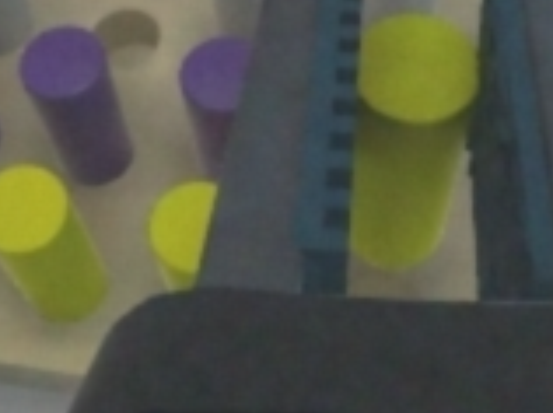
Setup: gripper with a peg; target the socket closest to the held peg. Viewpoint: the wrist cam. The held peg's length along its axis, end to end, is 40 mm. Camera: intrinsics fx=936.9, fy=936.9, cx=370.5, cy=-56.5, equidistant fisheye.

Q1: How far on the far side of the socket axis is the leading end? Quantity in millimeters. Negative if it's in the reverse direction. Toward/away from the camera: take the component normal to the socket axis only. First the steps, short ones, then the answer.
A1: Leading end at [392, 224], socket at [380, 310]
Gap along the axis ≈ 25.0 mm
Pushed straight in, it lands at [383, 287]
Its miss has a component of 22.8 px to the far side
Scale that way ≈ 5.56 px/mm
Offset = 22.8 / 5.56 = 4.1 mm
So: +4.1
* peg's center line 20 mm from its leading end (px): [402, 156]
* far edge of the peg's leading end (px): [398, 180]
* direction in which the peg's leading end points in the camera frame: [-0.04, 0.67, 0.74]
